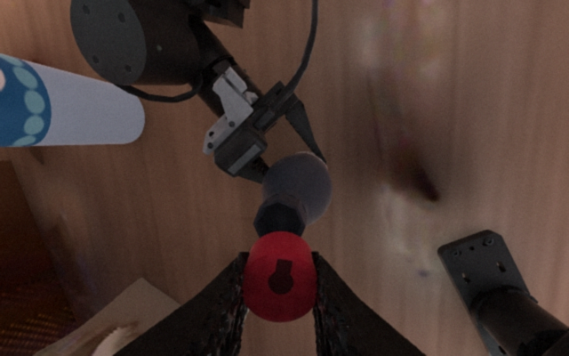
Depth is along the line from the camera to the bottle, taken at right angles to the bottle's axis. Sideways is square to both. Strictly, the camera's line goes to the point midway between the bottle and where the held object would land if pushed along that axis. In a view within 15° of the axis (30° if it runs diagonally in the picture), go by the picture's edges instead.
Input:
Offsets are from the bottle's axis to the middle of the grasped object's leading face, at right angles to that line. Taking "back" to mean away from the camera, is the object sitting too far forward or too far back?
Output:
too far back
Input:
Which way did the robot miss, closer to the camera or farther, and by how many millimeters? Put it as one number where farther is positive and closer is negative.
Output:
+14.6 mm
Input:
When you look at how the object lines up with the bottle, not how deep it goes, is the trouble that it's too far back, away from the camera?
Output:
Yes
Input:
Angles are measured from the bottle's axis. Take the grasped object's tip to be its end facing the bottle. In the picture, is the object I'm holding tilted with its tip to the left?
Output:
Yes
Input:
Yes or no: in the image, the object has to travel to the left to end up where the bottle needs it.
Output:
Yes
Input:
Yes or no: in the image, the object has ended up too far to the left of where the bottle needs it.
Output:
No
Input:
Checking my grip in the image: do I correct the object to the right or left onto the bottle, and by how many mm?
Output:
Left, 7.8 mm
